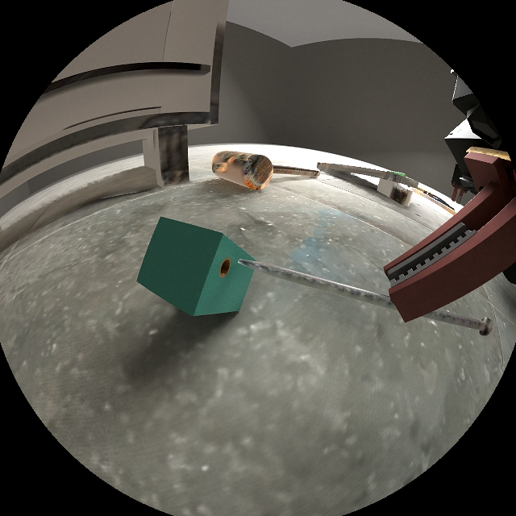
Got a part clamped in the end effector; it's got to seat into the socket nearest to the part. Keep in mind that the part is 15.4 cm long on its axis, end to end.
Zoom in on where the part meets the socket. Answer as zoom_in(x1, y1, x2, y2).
zoom_in(200, 230, 300, 330)
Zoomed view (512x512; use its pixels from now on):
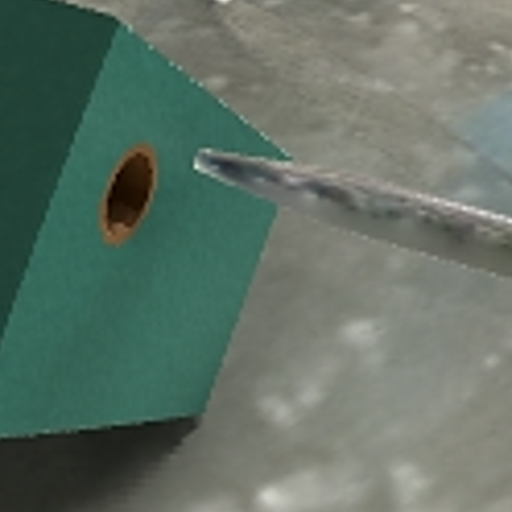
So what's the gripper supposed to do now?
Swing the part's back end 2 degrees down in the image, pivoting on its leading end. Shift the part 5 mm down in the image and 8 mm closer to the camera. Then slide it straight in.
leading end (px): [199, 159]
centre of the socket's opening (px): [129, 194]
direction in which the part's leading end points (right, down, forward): [-0.92, -0.25, 0.31]
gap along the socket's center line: 1 mm
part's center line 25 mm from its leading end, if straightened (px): [456, 244]
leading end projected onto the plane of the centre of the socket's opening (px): [185, 154]
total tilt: 2 degrees
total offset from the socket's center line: 10 mm
